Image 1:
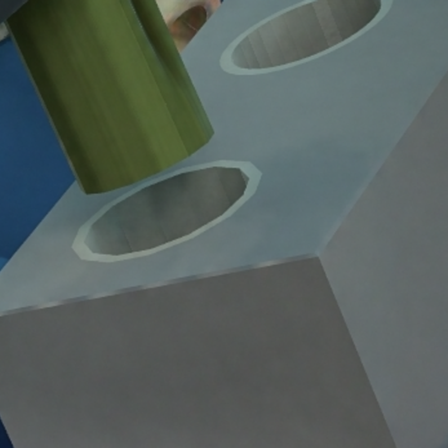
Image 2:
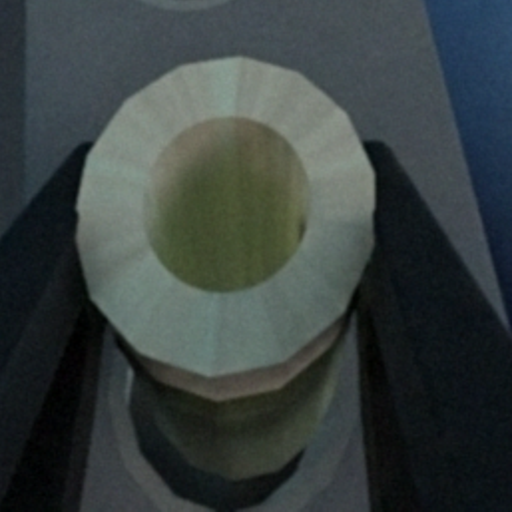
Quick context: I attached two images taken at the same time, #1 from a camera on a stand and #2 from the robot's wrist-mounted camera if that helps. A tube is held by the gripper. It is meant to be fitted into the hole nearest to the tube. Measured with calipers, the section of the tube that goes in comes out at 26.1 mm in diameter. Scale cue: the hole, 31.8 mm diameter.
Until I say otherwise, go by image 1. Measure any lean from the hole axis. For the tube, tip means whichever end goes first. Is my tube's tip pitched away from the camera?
No.
